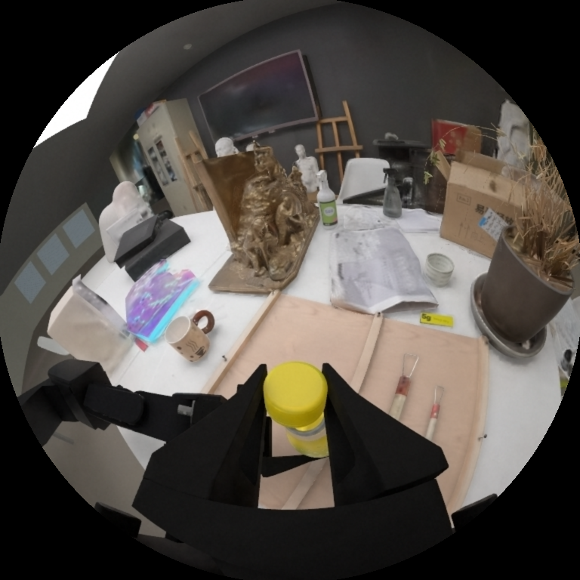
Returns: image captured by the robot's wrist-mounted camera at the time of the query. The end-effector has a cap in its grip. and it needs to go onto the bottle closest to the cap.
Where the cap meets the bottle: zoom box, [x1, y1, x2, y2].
[240, 370, 340, 470]
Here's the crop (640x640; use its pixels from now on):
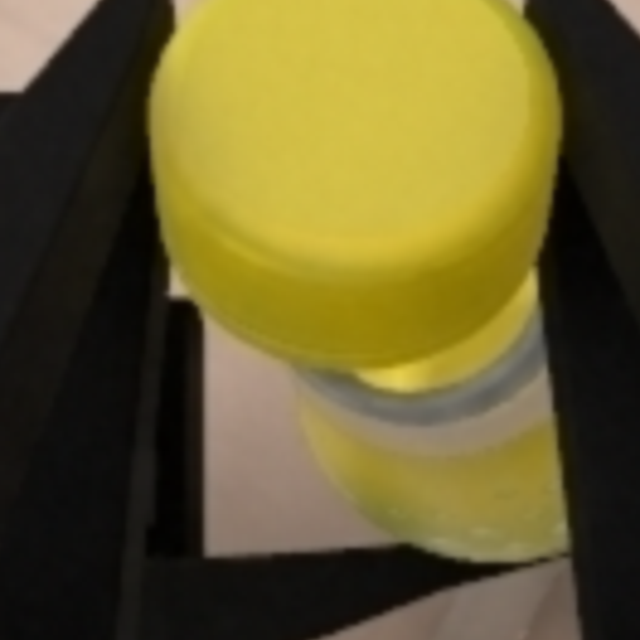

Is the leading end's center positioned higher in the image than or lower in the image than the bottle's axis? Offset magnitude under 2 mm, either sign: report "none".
higher

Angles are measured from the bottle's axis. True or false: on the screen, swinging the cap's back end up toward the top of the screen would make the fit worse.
True

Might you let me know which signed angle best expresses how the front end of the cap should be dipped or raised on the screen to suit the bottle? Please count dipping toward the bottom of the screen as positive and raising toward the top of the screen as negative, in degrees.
-14.4°

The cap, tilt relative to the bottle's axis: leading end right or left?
left

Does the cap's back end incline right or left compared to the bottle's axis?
right

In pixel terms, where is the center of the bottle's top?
(409, 268)

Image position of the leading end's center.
(353, 203)

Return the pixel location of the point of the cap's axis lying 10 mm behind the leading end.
(354, 143)

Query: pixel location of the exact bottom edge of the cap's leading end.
(355, 375)

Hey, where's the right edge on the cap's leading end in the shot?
(545, 205)

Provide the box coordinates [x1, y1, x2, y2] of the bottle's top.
[263, 131, 560, 410]

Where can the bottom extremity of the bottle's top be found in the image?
(412, 412)

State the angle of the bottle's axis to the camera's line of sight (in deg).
14.2

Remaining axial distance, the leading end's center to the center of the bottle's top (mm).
Can't tell exactly when looking along the axis: about 2 to 15 mm. A side view would help.

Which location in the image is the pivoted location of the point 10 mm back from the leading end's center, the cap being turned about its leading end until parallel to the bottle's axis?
(325, 174)

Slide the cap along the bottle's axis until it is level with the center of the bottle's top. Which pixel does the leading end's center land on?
(369, 219)
